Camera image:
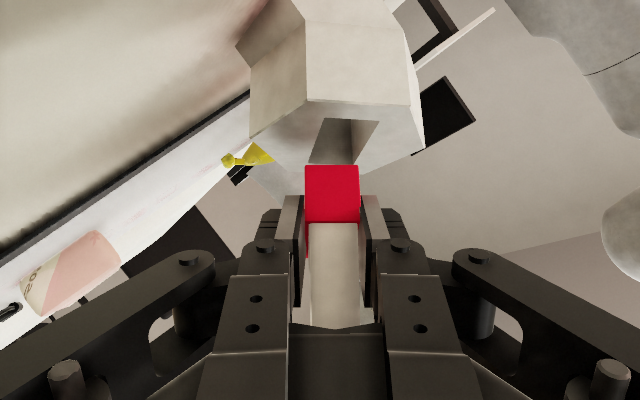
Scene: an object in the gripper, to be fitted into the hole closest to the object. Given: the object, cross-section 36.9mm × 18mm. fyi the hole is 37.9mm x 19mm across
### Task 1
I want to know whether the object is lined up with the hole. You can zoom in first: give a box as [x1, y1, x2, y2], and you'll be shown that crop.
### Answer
[220, 10, 560, 350]
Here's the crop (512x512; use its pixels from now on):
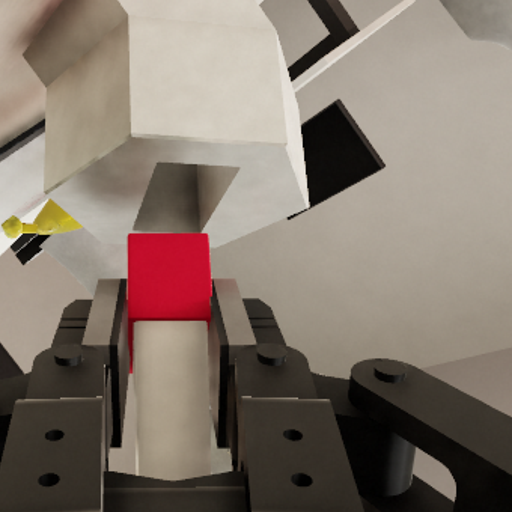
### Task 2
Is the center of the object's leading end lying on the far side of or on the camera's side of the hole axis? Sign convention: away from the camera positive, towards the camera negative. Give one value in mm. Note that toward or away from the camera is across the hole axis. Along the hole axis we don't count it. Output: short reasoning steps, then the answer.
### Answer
Leading end at [164, 269], hole at [181, 201]
Gap along the axis ≈ 16.1 mm
Pushed straight in, it lands at [162, 209]
Its miss has a component of 6.8 px away from the camera
Scale that way ≈ 1.74 px/mm
Offset = 6.8 / 1.74 = 3.9 mm
Answer: 3.9
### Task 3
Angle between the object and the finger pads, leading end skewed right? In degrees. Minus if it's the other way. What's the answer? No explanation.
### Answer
-1
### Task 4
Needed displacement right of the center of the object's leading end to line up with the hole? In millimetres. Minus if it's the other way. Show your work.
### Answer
Leading end at [164, 269], hole at [181, 201]
Gap along the axis ≈ 16.1 mm
Pushed straight in, it lands at [162, 209]
Its miss has a component of 19.4 px left
Scale that way ≈ 4.03 px/mm
Offset = 19.4 / 4.03 = 4.8 mm
Answer: 4.8
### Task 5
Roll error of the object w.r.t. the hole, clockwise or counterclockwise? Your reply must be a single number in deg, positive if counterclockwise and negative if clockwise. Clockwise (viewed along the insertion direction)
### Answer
8
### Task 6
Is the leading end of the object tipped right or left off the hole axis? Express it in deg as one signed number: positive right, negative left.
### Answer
0
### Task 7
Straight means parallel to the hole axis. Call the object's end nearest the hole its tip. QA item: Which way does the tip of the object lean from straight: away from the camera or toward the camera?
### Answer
The tip leans 7° away from the camera.
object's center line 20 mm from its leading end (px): [166, 346]
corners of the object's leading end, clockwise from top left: [127, 231], [208, 231], [194, 300], [127, 300]
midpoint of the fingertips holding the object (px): [167, 329]
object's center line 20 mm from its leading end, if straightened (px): [167, 349]
